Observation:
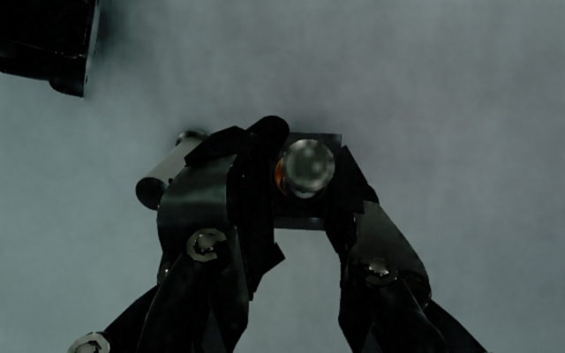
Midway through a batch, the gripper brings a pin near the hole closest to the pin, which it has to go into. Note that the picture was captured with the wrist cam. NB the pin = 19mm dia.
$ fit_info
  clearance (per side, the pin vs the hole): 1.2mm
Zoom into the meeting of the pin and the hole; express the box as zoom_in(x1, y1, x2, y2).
zoom_in(220, 50, 410, 240)
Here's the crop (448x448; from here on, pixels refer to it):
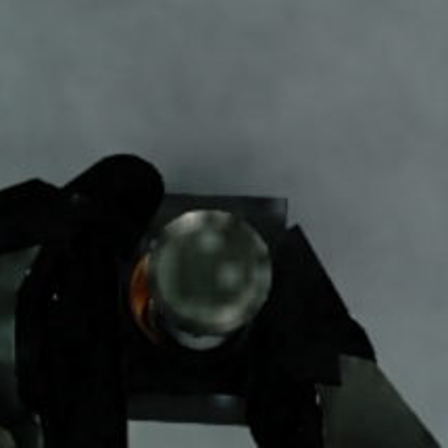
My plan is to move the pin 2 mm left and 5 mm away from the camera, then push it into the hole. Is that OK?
Not yet. Swing the pin's tail end 11° away from the camera, pivoting on its leading end. Then make that move, and push it straight in.
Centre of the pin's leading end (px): (200, 312)
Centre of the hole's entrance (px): (191, 292)
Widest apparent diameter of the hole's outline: 114 px
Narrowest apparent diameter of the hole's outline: 108 px
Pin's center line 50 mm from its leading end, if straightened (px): (206, 207)
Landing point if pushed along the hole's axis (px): (200, 317)
